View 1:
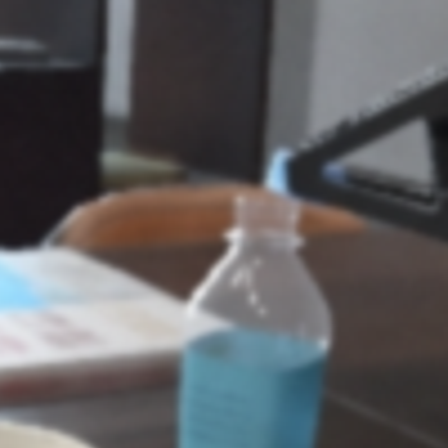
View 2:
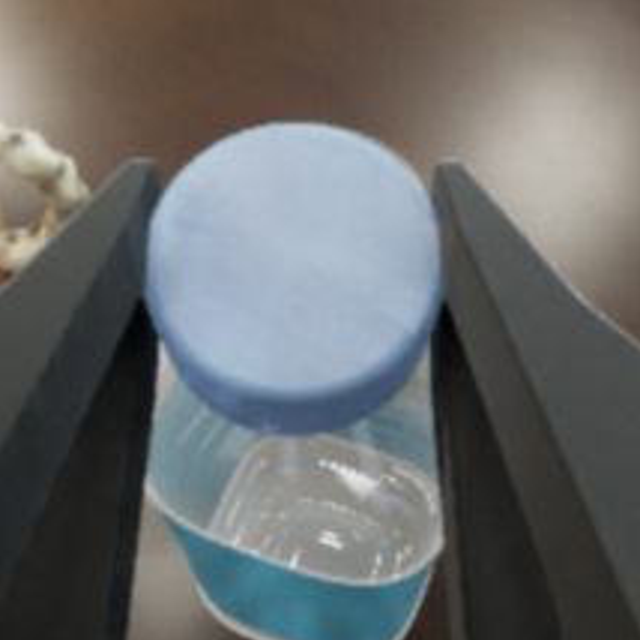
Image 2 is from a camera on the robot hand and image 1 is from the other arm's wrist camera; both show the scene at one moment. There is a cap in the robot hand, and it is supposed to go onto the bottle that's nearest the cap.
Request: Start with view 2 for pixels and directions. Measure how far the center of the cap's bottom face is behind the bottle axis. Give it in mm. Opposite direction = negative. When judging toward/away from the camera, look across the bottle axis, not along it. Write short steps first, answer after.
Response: View 2: bottom at x=295, y=303, bottle at x=320, y=210
View 1: bottom at x=302, y=196, bottle at x=267, y=199
Let g be the gap along the axis, d the offset away from view 2's camera, and s the offset to the right in view 2
s ≈ -3.1 mm
In view 2 it looks -10.3 mm out along the axis: 0.55 g + 0.83 d + 0.02 s = -10.3
In view 1 it looks 2.3 mm out along the axis: 0.99 g + 0.01 d + 0.16 s = 2.3
Solving: g = 3.0 mm, d = -14.3 mm
Answer: -14.3
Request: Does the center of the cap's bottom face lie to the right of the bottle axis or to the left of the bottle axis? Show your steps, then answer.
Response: Bottom at x=295, y=303, bottle at x=320, y=210
Gap along the axis ≈ 2.9 mm
Pushed straight on, it lands at x=296, y=315
Its miss has a component of 26.8 px to the left
Scale that way ≈ 8.54 px/mm
Offset = 26.8 / 8.54 = 3.1 mm
Answer: Left
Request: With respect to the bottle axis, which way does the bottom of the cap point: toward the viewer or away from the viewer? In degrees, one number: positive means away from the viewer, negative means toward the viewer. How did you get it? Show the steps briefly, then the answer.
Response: If it were straight, the cap would be seen about 29° from end-on
It's seen about 18° from end-on
Its rear end leans 29 - 18 = 11° toward the viewer, so its bottom points away from the viewer
Answer: 11
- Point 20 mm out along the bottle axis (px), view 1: x=271, y=151
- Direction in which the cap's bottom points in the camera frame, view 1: [-0.22, 0.90, 0.38]
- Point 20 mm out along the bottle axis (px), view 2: x=318, y=106
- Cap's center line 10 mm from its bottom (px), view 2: x=294, y=273
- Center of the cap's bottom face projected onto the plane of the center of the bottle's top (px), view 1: x=301, y=203
